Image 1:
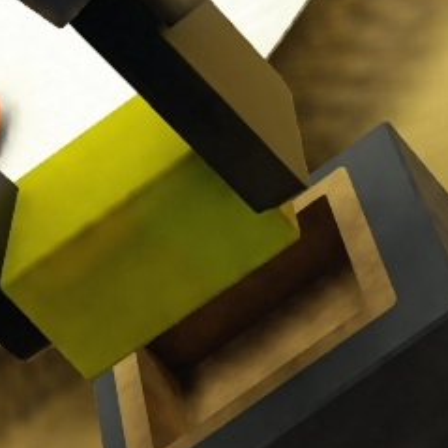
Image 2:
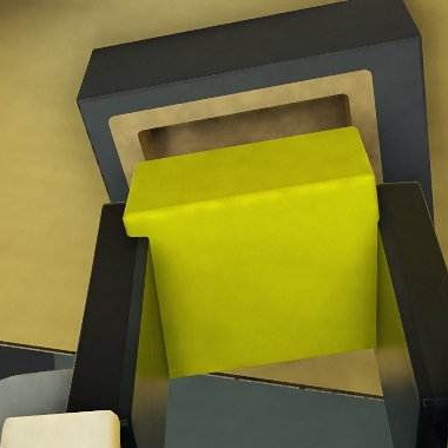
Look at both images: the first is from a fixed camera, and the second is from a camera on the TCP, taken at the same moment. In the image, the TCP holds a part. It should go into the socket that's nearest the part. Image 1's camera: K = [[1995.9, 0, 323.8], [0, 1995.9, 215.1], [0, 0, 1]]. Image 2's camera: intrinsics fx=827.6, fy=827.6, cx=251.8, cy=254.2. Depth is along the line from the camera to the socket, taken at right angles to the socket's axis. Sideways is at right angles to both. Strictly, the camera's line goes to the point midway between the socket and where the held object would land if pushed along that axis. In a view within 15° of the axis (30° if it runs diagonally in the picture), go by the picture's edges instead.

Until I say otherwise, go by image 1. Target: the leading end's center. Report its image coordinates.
(189, 260)
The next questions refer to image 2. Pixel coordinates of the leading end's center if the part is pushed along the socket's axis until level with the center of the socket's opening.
(257, 184)
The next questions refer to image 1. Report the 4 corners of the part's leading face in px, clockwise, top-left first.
(87, 280), (282, 144), (303, 239), (89, 385)
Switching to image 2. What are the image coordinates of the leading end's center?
(260, 223)
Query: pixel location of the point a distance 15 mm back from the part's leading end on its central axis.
(263, 276)
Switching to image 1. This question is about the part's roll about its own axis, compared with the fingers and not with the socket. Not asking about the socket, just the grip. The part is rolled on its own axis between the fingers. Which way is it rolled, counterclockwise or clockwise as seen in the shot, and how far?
Counterclockwise, 6°
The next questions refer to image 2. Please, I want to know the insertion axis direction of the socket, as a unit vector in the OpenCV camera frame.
[-0.03, -0.58, 0.81]
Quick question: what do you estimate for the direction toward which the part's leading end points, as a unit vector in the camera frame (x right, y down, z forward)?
[-0.02, -0.50, 0.87]
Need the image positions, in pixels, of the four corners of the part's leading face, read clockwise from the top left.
(134, 161), (356, 123), (374, 281), (174, 312)
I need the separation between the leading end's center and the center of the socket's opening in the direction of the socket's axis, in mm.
11.2 mm
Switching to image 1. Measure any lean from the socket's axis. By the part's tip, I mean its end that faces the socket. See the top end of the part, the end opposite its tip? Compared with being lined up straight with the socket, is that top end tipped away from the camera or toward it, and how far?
Away from the camera, 5 degrees.
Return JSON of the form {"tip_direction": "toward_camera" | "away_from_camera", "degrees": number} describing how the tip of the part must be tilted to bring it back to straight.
{"tip_direction": "away_from_camera", "degrees": 5}
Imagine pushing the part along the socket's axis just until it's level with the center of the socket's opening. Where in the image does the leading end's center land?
(243, 316)
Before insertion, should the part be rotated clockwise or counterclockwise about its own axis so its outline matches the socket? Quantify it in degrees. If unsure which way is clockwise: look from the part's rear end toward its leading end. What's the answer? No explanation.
Counterclockwise, 1°
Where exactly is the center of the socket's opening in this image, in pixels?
(242, 319)
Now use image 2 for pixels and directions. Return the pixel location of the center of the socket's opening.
(257, 187)
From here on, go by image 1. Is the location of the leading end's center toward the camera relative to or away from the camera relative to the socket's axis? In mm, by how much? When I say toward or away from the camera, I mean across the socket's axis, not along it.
Away, 0.4 mm
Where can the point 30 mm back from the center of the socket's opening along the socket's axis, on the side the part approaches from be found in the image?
(92, 164)
